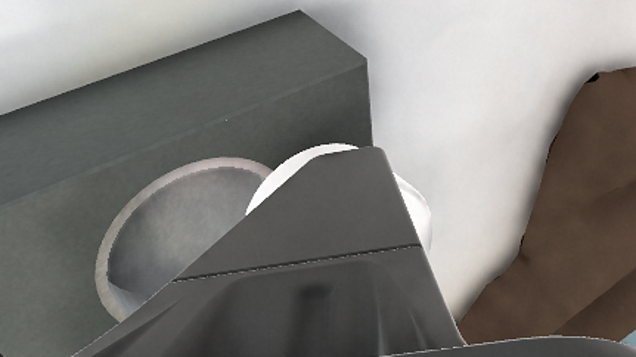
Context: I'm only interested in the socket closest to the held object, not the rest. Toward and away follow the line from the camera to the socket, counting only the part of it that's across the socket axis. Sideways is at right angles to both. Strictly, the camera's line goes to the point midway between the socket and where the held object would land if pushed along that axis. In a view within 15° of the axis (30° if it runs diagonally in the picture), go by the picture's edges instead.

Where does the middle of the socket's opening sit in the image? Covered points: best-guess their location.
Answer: (202, 249)

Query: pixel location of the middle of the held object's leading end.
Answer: (315, 213)

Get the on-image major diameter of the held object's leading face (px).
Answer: 161 px

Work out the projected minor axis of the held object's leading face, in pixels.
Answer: 119 px

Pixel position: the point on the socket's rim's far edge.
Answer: (245, 294)

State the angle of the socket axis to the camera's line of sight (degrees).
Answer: 45°

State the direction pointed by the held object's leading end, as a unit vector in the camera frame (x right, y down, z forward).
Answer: [-0.51, -0.45, 0.73]

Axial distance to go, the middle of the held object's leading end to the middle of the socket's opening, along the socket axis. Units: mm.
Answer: 10.0 mm

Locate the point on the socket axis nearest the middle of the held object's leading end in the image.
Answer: (227, 284)

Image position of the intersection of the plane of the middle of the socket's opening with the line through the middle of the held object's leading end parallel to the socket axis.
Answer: (287, 183)

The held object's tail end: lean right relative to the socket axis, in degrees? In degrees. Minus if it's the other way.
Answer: -1

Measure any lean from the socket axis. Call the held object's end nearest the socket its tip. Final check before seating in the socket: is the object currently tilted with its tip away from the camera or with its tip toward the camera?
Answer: It is tilted with its tip 5° away from the camera.

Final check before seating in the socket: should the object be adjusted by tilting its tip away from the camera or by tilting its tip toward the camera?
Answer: It should be adjusted by tilting its tip 5° toward the camera.

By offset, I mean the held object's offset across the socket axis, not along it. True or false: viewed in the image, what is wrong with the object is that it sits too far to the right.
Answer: True

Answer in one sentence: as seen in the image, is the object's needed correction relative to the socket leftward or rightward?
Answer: Its needed correction is leftward.

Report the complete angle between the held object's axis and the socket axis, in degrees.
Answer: 5°
